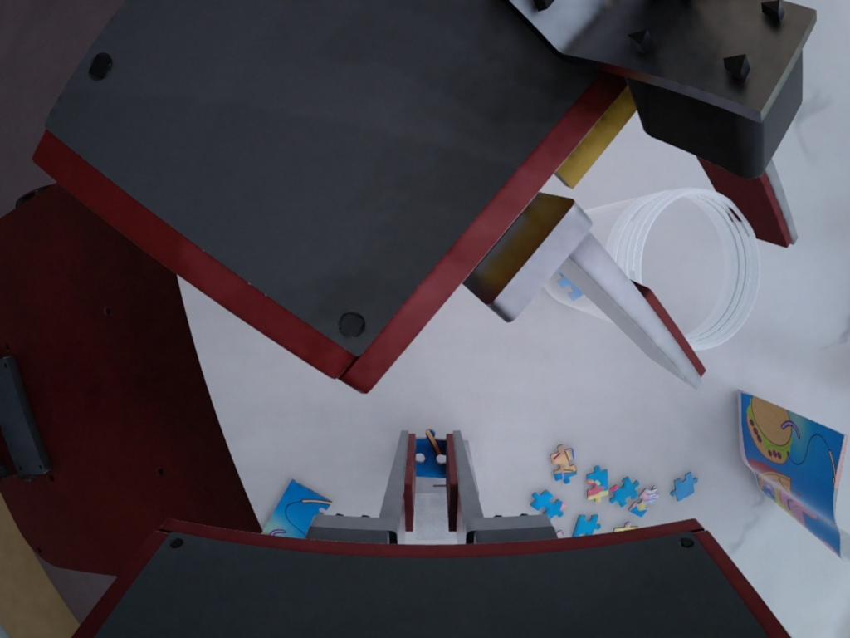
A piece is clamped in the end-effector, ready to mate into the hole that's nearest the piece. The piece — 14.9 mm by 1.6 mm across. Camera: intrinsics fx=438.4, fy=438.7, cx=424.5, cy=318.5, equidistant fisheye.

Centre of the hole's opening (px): (449, 485)

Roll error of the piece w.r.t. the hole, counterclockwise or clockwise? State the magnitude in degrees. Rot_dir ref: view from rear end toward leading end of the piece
Clockwise, 7.5 degrees

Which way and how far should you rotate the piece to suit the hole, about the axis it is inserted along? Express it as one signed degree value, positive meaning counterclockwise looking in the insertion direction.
+7.5°
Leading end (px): (430, 476)

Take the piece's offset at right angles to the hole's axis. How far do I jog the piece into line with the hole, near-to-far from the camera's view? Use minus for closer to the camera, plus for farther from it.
+8.3 mm
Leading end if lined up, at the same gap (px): (449, 468)
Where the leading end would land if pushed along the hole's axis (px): (430, 494)
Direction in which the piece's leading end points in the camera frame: [0.01, 0.98, 0.20]
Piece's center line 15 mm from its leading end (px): (430, 448)

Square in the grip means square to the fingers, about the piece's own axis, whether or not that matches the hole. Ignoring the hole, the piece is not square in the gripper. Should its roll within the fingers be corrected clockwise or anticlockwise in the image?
Anticlockwise
